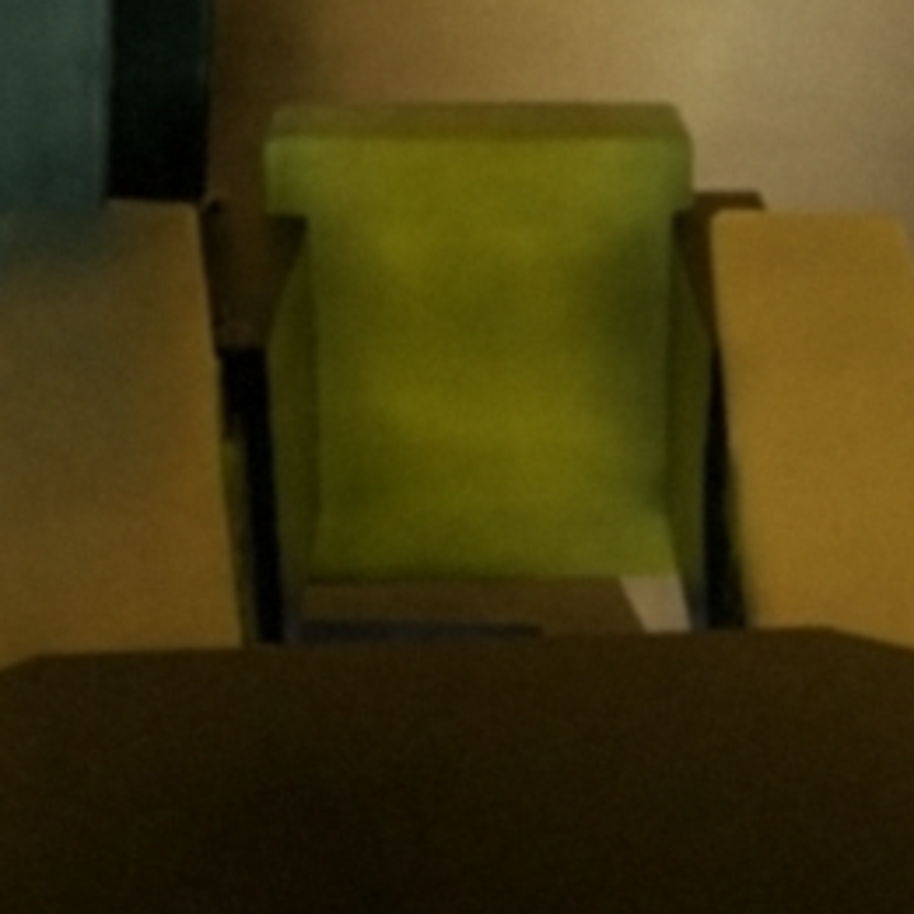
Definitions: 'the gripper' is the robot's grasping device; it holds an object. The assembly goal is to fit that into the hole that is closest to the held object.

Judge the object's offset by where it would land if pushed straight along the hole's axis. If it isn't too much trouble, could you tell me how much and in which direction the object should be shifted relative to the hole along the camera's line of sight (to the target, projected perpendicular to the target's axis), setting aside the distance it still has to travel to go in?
10.2 mm toward the camera
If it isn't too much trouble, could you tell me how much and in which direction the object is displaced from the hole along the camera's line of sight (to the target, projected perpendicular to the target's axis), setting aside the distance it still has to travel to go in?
10.2 mm away from the camera
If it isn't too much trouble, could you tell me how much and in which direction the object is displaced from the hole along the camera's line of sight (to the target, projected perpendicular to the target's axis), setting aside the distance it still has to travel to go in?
10.2 mm away from the camera
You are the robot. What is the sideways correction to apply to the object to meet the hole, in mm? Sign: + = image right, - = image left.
-10.1 mm
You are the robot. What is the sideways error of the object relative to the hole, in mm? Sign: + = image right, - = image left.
+10.1 mm
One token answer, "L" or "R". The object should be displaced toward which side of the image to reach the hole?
L
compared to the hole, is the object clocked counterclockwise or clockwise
clockwise
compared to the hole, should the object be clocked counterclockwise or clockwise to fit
counterclockwise
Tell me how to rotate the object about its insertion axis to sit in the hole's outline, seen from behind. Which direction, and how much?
Counterclockwise, 8 degrees
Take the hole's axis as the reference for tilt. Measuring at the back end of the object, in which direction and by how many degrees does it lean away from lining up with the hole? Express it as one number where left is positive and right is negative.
+5°
